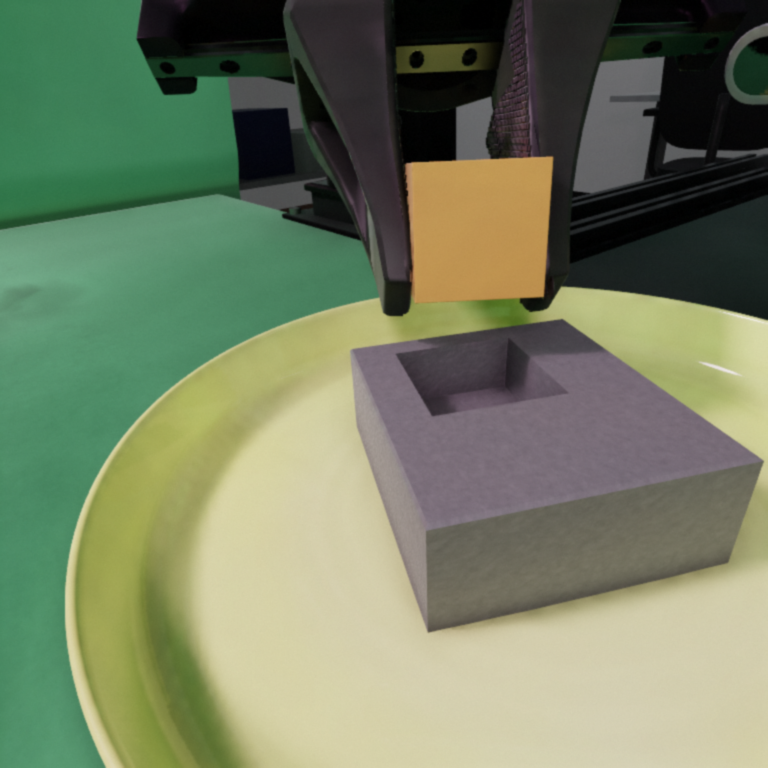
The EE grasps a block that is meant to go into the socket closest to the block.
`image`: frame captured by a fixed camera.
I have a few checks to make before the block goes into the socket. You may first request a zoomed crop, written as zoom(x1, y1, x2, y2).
zoom(250, 70, 650, 470)
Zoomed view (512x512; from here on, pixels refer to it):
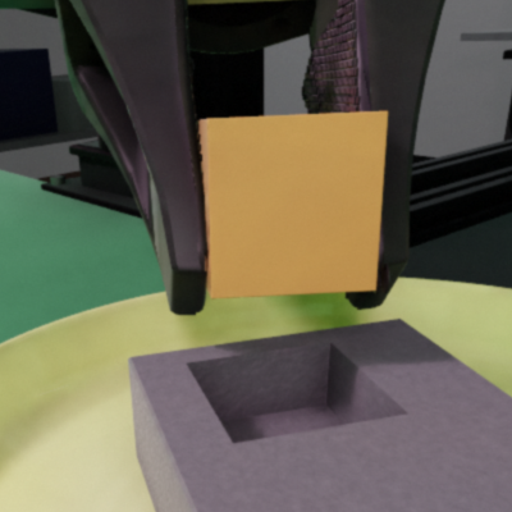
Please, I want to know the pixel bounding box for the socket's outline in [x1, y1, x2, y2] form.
[185, 342, 408, 443]
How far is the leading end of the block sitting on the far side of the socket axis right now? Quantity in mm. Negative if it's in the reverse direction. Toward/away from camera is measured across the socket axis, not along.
18.5
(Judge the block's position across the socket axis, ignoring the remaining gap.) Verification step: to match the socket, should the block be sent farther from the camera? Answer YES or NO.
NO
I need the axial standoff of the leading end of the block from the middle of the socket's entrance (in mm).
14.3
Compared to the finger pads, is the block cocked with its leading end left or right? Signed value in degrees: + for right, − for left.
-0.3
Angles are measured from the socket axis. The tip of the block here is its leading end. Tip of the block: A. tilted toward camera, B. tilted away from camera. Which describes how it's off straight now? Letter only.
A
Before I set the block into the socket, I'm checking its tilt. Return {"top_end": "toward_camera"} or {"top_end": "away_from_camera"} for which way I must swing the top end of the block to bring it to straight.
{"top_end": "toward_camera"}
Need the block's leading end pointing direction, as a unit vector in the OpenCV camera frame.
[0.04, 0.93, 0.36]
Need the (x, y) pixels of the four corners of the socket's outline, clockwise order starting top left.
(185,363), (330,342), (408,413), (233,443)
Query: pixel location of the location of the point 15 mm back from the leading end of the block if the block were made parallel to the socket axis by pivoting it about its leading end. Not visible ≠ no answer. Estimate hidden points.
(280,201)
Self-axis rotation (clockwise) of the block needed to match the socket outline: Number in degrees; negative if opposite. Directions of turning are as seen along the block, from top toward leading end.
-10.1
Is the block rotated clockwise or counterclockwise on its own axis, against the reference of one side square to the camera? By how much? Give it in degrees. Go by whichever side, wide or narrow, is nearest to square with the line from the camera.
10.9° counterclockwise
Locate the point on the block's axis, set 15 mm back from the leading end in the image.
(279,199)
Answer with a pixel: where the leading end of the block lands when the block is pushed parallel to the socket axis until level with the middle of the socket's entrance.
(276,344)
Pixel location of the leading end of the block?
(278,278)
